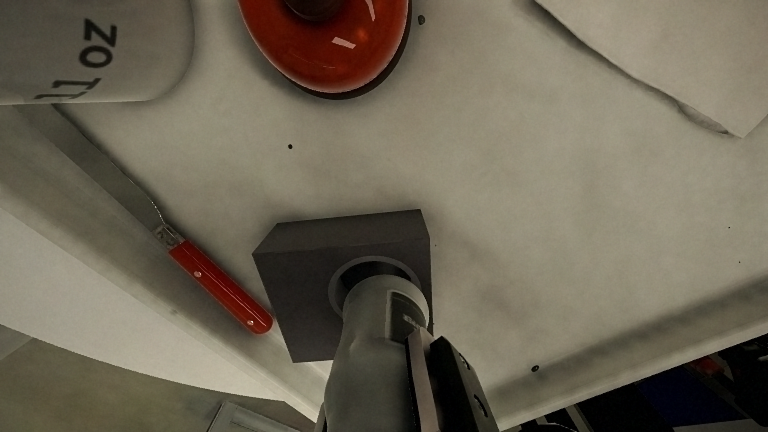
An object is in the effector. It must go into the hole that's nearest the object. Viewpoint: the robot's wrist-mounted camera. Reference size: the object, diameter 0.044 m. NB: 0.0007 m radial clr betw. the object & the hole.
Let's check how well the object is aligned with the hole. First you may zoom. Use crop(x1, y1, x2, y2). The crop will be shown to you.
crop(280, 192, 520, 432)
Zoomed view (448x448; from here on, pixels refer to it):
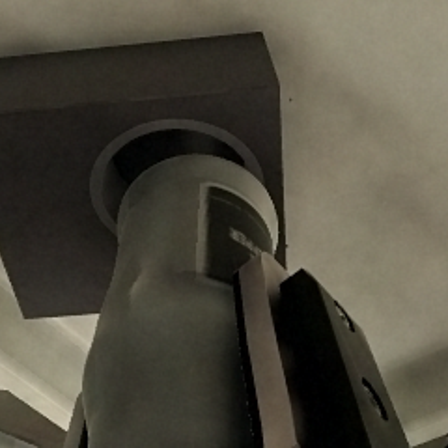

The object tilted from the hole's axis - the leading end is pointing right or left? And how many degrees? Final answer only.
Right, 3°

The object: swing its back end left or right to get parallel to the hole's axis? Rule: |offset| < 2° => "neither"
Right

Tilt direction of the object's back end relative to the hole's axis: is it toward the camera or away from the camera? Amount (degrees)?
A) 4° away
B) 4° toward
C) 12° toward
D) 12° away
C

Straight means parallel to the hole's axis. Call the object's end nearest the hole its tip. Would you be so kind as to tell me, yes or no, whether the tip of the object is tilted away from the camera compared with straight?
Yes

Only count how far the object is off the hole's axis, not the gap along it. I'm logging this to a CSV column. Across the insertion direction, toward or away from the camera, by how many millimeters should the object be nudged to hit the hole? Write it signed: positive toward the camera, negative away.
1.6

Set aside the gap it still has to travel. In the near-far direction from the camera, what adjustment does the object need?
Move it nearer the camera.
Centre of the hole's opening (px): (177, 192)
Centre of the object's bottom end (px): (197, 225)
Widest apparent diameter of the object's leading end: 158 px
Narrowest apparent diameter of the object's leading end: 140 px
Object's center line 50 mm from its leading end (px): (188, 390)
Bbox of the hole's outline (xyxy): [100, 129, 253, 247]
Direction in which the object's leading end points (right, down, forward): [0.04, -0.22, 0.97]
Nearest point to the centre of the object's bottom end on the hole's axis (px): (176, 221)
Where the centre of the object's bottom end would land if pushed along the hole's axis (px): (197, 196)
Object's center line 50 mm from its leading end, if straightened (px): (199, 431)
